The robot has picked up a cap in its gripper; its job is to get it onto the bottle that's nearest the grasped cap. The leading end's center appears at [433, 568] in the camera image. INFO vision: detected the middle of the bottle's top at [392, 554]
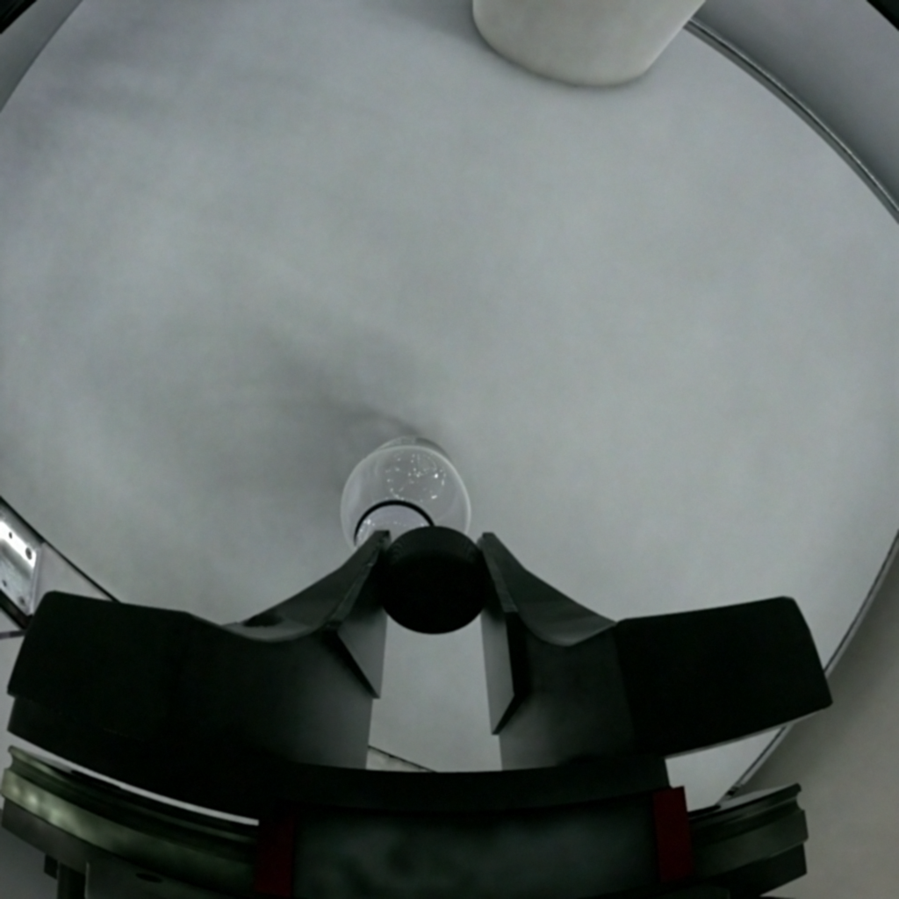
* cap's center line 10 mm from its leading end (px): [433, 589]
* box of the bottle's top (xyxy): [356, 519, 429, 588]
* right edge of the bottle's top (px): [429, 560]
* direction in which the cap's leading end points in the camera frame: [-0.01, -0.36, 0.93]
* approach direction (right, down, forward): [-0.03, -0.11, 0.99]
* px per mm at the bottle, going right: 3.0
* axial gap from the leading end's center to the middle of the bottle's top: 16.6 mm
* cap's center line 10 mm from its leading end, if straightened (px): [433, 581]
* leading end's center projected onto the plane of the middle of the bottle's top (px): [433, 550]
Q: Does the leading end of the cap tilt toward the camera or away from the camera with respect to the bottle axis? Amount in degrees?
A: toward, 14.3 deg
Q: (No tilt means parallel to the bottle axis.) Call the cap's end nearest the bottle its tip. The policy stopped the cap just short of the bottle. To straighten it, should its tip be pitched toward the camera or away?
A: Its tip should be pitched away from the camera.
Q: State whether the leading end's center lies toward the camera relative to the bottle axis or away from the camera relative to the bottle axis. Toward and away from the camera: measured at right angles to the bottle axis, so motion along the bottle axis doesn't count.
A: toward
